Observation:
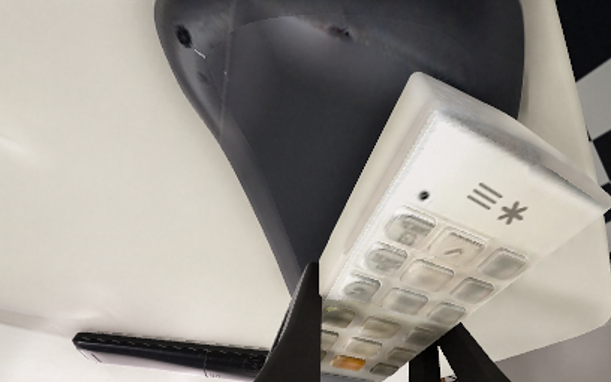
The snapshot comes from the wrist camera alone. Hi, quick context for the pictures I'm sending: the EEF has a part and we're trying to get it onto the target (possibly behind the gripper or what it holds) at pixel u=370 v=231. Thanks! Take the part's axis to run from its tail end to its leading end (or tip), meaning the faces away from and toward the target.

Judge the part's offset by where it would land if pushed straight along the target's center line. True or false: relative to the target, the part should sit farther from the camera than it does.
False
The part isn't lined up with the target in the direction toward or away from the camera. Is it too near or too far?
Too far
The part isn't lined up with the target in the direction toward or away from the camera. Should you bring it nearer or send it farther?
Nearer
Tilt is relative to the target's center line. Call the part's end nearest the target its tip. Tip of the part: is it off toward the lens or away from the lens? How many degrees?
Away from the lens, 4.3°
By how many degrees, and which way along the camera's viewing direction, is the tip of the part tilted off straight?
4.3° away from the camera
